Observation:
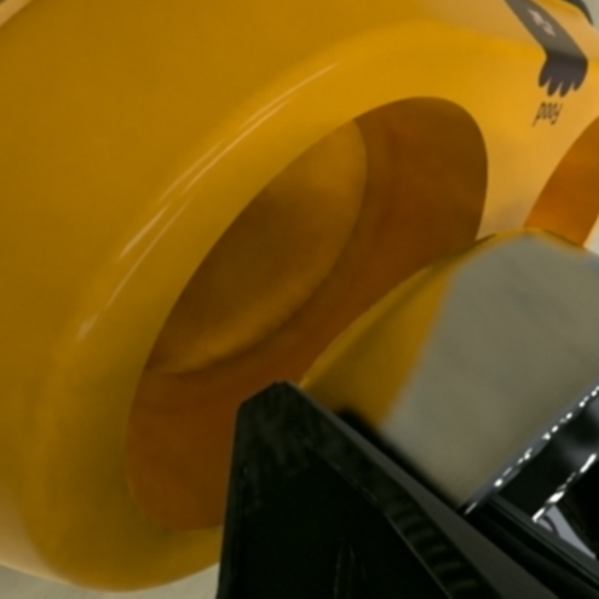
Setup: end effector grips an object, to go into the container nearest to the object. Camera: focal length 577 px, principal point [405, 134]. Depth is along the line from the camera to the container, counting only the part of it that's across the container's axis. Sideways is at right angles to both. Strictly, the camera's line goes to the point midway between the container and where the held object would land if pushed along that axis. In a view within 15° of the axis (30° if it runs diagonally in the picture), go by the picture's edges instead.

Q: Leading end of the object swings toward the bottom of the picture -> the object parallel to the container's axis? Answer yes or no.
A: Yes
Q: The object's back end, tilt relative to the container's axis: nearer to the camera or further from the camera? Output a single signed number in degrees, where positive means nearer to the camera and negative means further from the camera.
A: 0
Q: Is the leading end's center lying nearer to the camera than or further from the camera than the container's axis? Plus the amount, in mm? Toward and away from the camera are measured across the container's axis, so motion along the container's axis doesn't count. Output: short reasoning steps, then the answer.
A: Leading end at [416, 361], container at [354, 311]
Gap along the axis ≈ 18.5 mm
Pushed straight in, it lands at [367, 322]
Its miss has a component of 16.7 px further from the camera
Scale that way ≈ 1.53 px/mm
Offset = 16.7 / 1.53 = 10.9 mm
Answer: 10.9 mm further
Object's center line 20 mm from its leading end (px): [463, 423]
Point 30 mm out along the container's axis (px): [439, 380]
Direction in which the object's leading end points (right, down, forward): [-0.59, -0.57, 0.57]
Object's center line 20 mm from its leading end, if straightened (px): [475, 408]
